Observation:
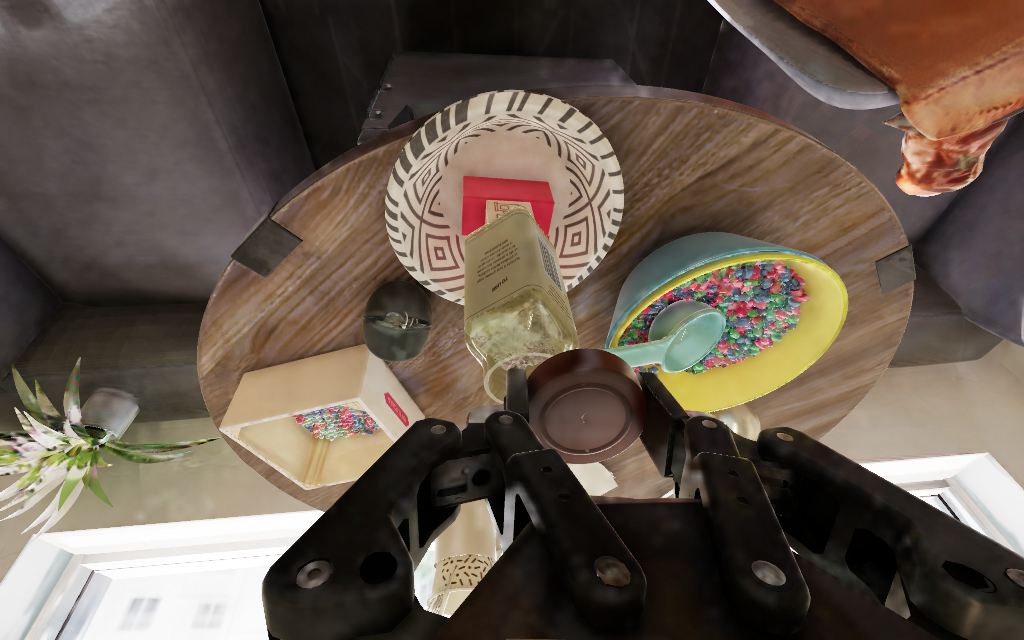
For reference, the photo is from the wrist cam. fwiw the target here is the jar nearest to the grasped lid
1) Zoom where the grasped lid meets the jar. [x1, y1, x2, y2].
[410, 180, 760, 530]
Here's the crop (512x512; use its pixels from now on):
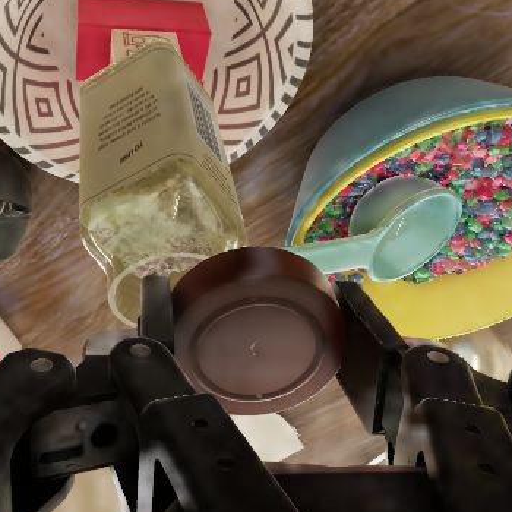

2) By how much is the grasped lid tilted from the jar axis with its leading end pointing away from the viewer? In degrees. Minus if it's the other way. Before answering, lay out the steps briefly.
If it were straight, the grasped lid would be seen about 56° from end-on
It's seen about 41° from end-on
Its tail end leans 56 - 41 = 15° toward the viewer, so its leading end points away from the viewer
Final answer: 15

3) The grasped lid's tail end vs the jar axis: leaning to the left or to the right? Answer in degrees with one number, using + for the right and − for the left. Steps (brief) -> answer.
Leading end at (248, 318)
10 mm back along its center line: (254, 345)
If it were straight, that would be at (256, 351)
The difference has a component of 0.8 px to the left
At about 4.08 px/mm, that's 0.8 / 4.08 = 0.2 mm
Its tail end leans asin(0.2 / 10) = 1° that way, so its leading end points to the right
Final answer: -1

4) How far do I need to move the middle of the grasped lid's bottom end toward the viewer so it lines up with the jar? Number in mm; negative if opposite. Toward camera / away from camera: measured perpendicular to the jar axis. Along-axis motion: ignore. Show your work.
Leading end at (248, 318), jar at (173, 295)
Gap along the axis ≈ 19.5 mm
Pushed straight on, it lands at (235, 261)
Its miss has a component of 23.5 px toward the viewer
Scale that way ≈ 2.16 px/mm
Offset = 23.5 / 2.16 = 10.9 mm
Final answer: -10.9
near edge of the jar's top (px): (162, 253)
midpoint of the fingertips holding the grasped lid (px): (243, 311)
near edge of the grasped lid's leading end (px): (239, 246)
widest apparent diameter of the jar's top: 130 px
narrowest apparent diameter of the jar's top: 79 px
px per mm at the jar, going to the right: 3.4
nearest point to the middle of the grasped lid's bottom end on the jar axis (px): (180, 352)
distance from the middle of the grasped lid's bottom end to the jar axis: 22.3 mm
